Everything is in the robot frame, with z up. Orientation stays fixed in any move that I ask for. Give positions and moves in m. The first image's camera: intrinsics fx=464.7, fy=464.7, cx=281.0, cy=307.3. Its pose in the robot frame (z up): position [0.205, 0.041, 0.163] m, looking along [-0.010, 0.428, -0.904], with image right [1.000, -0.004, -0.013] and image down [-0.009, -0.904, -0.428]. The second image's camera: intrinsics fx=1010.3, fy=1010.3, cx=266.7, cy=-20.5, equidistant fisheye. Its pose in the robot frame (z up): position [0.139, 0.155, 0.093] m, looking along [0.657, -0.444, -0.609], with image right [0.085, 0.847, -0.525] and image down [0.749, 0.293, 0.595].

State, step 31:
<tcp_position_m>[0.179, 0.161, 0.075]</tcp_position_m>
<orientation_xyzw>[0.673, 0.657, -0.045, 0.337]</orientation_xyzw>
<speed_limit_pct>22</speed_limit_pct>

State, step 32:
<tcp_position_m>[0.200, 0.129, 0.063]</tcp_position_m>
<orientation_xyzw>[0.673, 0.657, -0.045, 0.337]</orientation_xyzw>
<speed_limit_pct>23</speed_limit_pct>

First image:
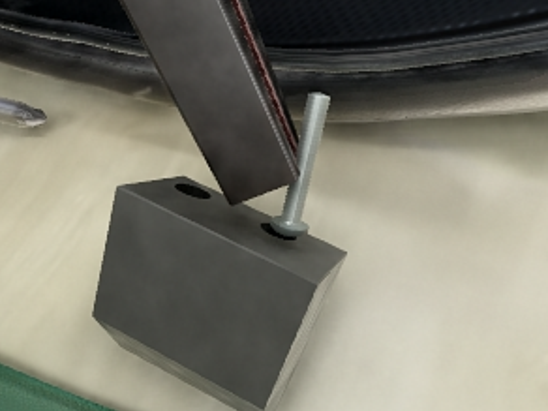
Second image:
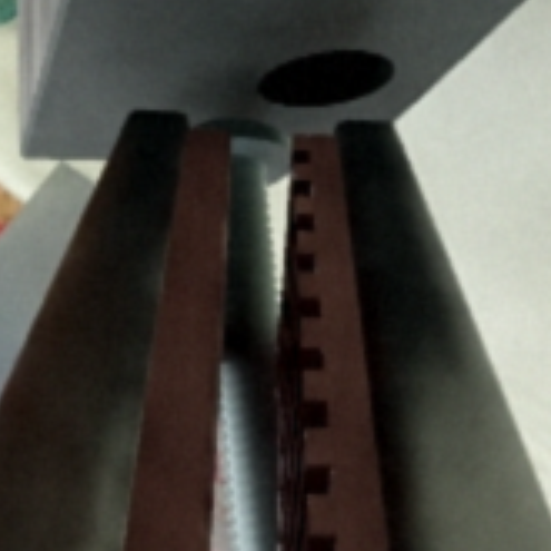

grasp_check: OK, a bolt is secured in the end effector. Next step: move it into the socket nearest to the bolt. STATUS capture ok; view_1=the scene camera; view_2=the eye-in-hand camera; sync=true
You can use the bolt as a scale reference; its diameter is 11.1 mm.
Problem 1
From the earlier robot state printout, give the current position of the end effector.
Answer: [0.200, 0.129, 0.063]
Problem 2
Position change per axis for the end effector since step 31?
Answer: [0.021, -0.032, -0.012]
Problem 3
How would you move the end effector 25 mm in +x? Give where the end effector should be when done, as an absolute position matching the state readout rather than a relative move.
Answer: [0.225, 0.129, 0.063]
